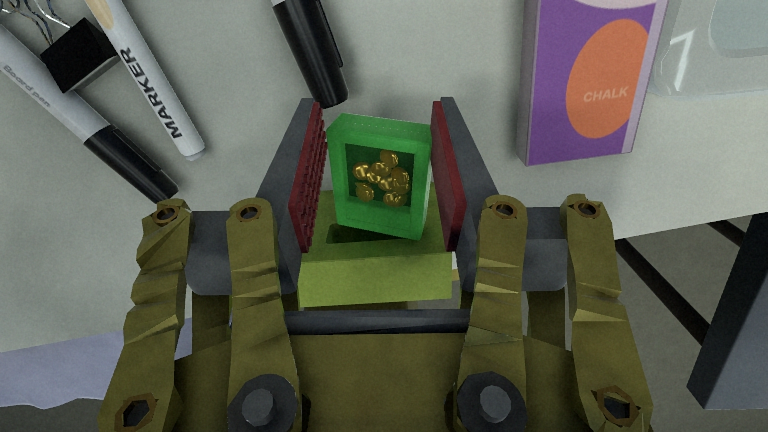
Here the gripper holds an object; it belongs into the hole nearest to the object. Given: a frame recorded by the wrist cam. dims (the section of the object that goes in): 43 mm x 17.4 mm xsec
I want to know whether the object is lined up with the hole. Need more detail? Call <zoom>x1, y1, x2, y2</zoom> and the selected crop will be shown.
<zoom>280, 80, 470, 270</zoom>
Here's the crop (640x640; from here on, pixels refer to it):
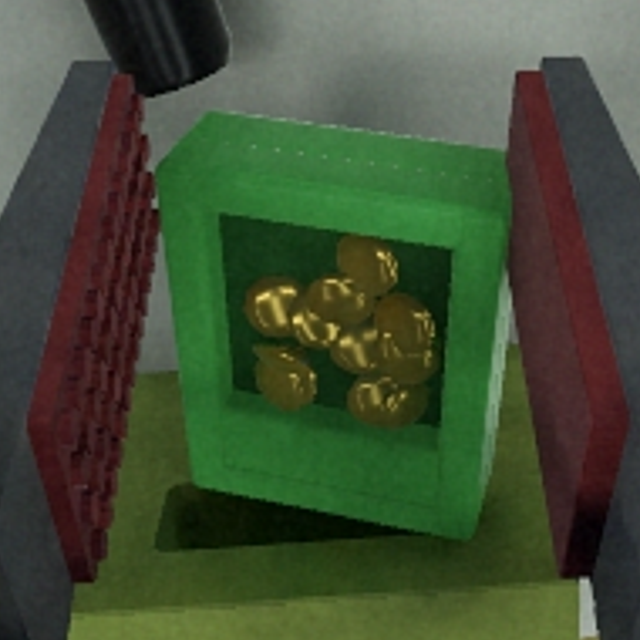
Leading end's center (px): (343, 480)
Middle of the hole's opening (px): (301, 506)
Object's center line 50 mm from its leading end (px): (342, 184)
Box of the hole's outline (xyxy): [151, 463, 448, 553]
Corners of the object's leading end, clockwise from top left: (229, 419), (492, 470), (470, 547), (190, 489)
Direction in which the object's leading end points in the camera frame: [0.00, 0.74, 0.68]
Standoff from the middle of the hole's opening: 4.3 mm
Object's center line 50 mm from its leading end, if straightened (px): (305, 157)
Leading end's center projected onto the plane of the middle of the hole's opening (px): (345, 503)
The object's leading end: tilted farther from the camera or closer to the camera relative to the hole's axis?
Farther
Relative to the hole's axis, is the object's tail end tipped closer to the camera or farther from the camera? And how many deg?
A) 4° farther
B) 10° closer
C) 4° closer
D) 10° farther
B
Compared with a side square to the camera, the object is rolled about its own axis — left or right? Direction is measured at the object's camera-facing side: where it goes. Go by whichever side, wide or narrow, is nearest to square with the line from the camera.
Left
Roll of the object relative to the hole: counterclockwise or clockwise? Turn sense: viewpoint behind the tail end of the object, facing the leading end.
Clockwise
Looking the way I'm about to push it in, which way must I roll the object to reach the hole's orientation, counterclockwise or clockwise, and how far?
Counterclockwise, 16°.
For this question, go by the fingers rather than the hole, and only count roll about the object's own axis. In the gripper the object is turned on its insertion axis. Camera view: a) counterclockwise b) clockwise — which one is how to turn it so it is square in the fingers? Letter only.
a
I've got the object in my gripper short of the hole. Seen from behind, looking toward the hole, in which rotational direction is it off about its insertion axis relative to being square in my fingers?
Clockwise
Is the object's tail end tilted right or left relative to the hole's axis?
Right
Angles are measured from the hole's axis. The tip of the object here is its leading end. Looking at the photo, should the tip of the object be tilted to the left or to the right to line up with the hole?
To the right.
